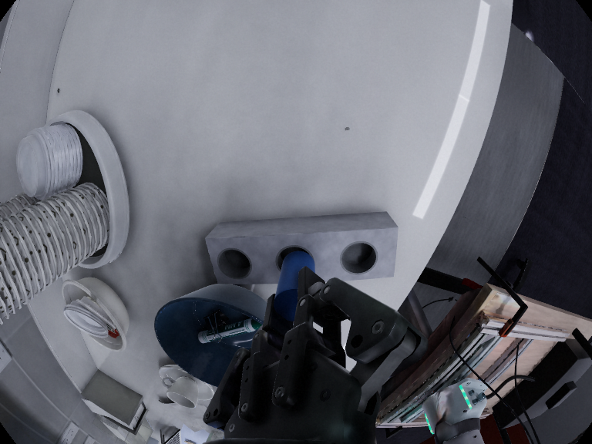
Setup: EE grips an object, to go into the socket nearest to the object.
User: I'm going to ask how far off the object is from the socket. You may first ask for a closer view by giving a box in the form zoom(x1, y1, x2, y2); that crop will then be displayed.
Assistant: zoom(250, 220, 370, 340)
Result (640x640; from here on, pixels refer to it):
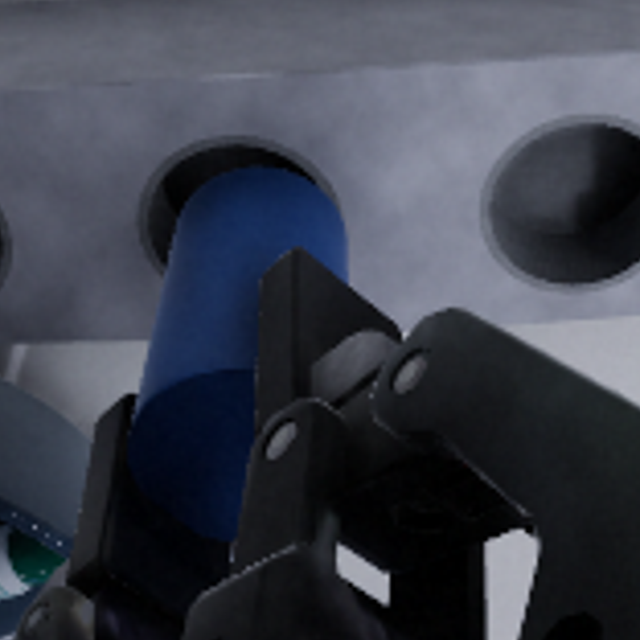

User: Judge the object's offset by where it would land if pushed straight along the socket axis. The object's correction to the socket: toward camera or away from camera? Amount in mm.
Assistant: Toward camera, 2 mm.

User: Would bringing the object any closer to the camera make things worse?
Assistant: No
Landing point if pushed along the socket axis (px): (261, 239)
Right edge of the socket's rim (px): (331, 240)
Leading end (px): (260, 243)
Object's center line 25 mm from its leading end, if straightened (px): (249, 327)
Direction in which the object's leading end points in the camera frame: [0.06, -0.32, 0.95]
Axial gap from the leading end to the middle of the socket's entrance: 1 mm
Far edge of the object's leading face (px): (249, 315)
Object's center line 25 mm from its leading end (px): (253, 320)
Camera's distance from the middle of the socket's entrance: 22.5 cm

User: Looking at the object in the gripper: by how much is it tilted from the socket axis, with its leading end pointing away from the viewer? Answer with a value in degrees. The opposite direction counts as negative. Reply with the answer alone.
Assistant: 3
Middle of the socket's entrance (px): (239, 227)
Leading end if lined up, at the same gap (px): (239, 230)
